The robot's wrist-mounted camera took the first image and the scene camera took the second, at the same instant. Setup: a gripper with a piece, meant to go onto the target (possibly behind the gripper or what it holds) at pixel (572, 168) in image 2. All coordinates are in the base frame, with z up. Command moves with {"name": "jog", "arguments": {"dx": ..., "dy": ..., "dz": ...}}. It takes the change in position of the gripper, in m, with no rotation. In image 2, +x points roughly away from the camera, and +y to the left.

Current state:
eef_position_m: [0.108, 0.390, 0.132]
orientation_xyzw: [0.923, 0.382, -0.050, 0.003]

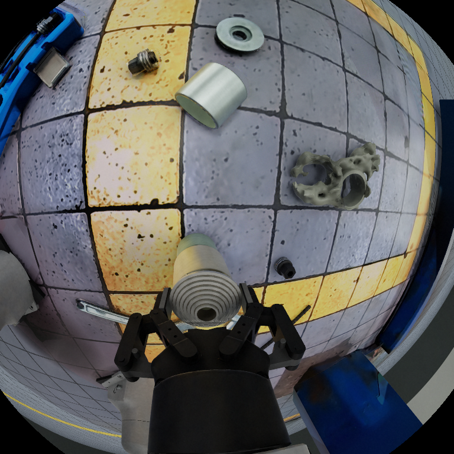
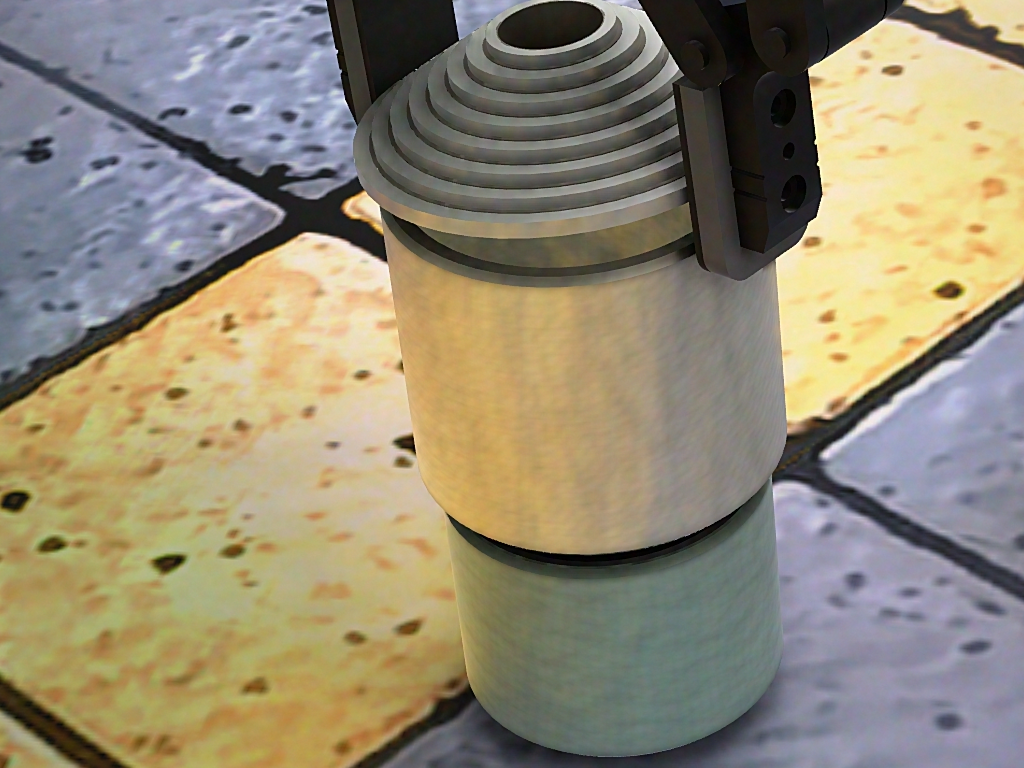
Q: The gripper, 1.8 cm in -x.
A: {"name": "jog", "arguments": {"dx": -0.018, "dy": 0.000, "dz": 0.000}}
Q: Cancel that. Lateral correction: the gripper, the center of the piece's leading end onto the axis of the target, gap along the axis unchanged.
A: {"name": "jog", "arguments": {"dx": 0.000, "dy": 0.000, "dz": 0.000}}
